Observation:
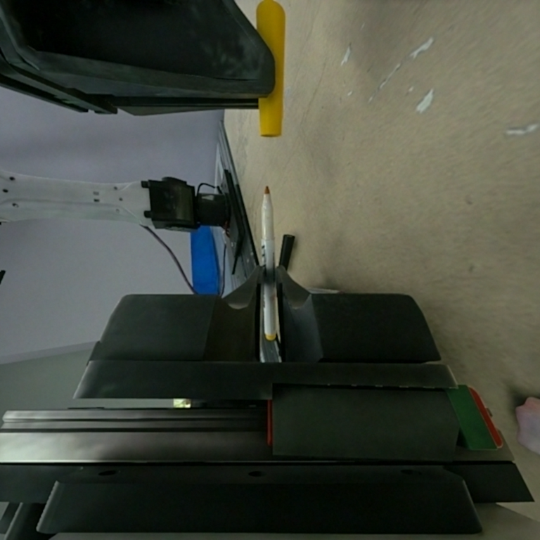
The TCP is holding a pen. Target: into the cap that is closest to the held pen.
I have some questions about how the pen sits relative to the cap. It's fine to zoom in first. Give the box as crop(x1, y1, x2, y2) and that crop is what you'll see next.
crop(210, 110, 340, 240)
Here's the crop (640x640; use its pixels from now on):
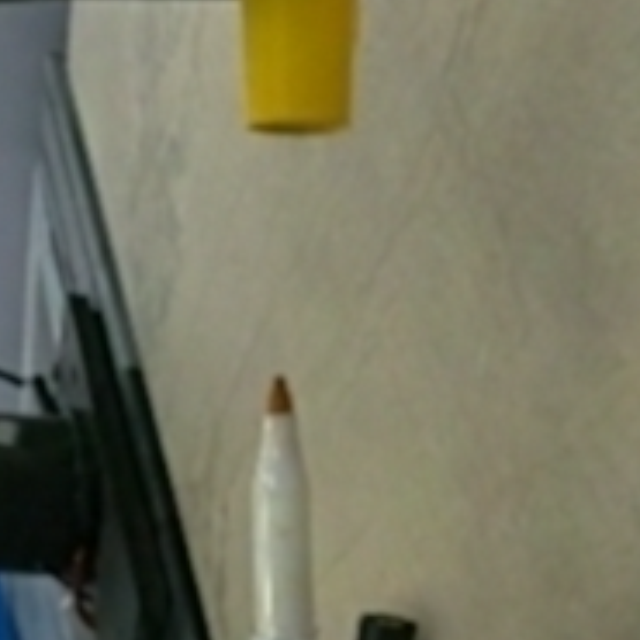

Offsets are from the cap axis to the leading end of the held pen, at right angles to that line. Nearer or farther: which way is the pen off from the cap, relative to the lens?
Farther

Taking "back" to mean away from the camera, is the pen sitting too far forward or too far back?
too far back

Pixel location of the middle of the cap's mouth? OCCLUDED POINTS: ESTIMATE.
(298, 128)

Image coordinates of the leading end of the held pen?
(279, 374)

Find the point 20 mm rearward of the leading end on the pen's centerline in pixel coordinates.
(283, 533)

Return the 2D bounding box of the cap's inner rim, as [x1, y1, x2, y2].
[252, 121, 345, 135]

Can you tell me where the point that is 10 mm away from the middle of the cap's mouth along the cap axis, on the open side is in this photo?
(298, 242)

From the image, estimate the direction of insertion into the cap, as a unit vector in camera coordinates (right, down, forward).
[-0.01, -0.89, -0.46]

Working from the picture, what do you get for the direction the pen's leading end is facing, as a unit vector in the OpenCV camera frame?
[-0.02, -0.87, -0.50]

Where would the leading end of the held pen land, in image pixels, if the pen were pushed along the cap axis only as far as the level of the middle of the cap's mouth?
(276, 147)

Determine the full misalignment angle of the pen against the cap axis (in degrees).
2°
